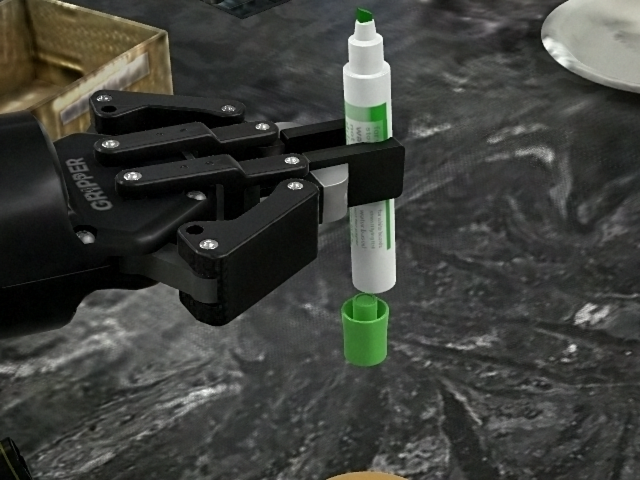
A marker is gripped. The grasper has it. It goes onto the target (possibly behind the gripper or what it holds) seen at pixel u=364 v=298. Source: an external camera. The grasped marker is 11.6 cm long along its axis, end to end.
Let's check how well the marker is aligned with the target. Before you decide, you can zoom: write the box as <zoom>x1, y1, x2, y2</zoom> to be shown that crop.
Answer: <zoom>320, 200, 440, 320</zoom>
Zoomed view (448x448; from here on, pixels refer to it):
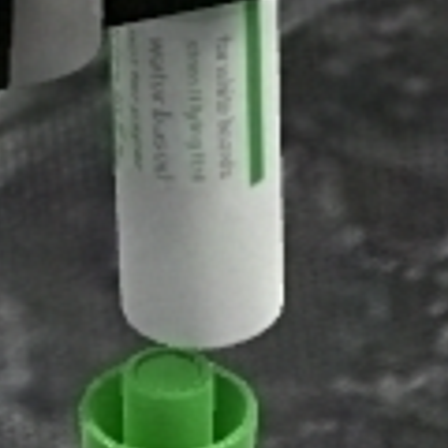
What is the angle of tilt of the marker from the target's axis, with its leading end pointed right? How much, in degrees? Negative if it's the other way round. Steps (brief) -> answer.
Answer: Leading end at x=202, y=306
30 mm back along its center line: x=193, y=62
If it were straight, that would be at x=199, y=63
The difference has a component of 5.9 px left
At about 9.85 px/mm, that's 5.9 / 9.85 = 0.6 mm
Its tail end leans asin(0.6 / 30) = 1° that way, so its leading end points right
Answer: +1
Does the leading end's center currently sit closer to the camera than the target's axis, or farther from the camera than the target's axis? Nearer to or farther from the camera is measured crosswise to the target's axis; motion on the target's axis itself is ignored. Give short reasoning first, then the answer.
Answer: Leading end at x=202, y=306, target at x=167, y=369
Gap along the axis ≈ 6.3 mm
Pushed straight on, it lands at x=203, y=355
Its miss has a component of 13.4 px farther from the camera
Scale that way ≈ 5.5 px/mm
Offset = 13.4 / 5.5 = 2.4 mm
Answer: farther
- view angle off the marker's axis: 56 degrees
